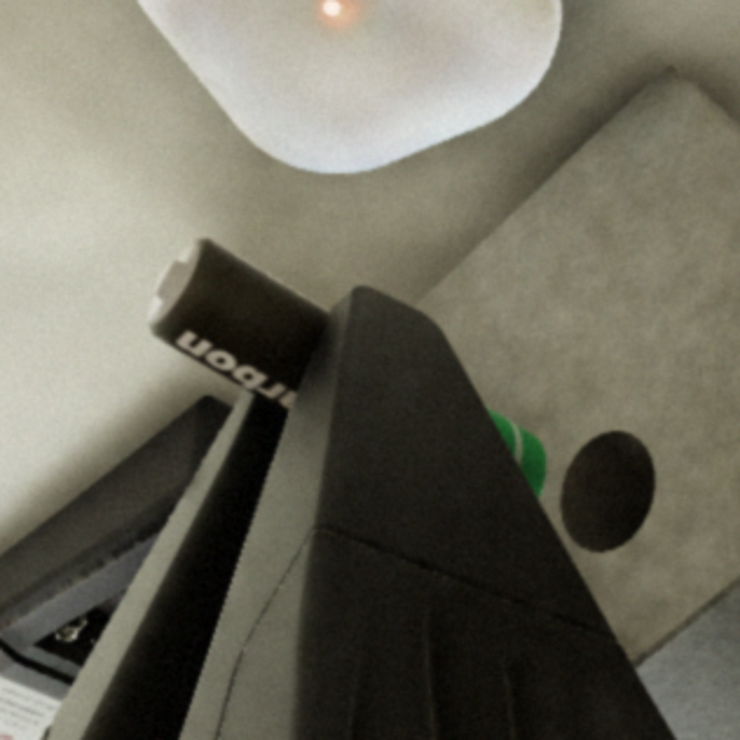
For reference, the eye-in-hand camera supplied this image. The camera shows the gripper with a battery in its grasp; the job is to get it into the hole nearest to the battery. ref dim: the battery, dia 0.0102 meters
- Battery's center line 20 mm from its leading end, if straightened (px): (378, 399)
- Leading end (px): (516, 484)
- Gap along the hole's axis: 12 mm
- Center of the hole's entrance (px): (606, 489)
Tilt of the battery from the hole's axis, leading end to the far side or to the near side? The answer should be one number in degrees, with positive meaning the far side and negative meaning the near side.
-7
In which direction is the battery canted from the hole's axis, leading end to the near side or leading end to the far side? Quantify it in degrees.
7 degrees to the near side
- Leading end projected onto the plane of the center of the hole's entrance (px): (594, 531)
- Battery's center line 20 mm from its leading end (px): (366, 395)
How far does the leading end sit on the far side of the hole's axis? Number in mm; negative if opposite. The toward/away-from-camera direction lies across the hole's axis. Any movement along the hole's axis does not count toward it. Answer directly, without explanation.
-1
